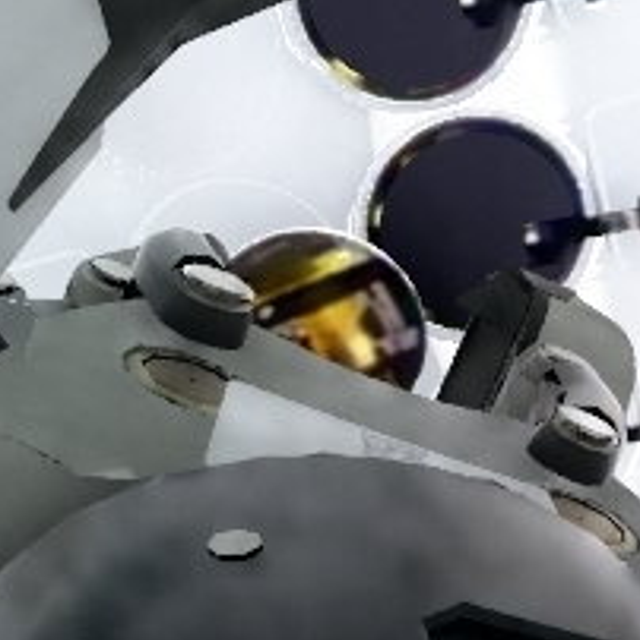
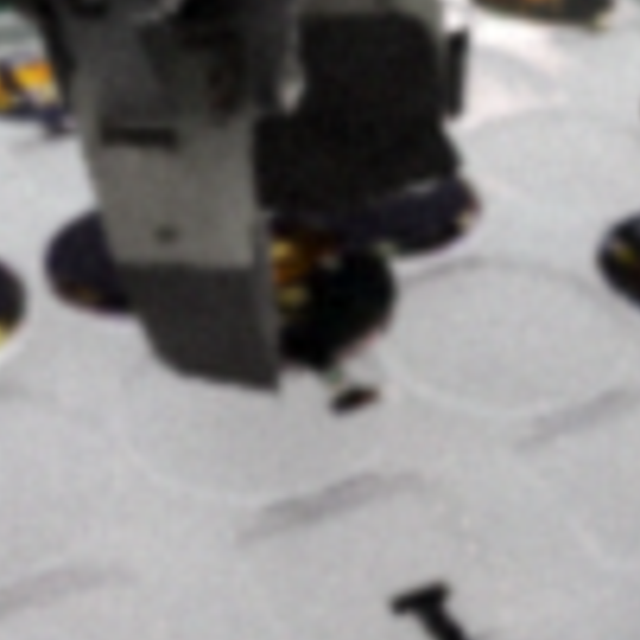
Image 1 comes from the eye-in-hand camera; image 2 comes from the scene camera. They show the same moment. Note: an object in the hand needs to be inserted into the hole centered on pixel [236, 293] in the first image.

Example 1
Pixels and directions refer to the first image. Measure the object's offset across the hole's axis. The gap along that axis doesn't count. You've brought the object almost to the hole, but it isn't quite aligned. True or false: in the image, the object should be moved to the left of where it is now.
True

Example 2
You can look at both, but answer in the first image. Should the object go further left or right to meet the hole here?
left
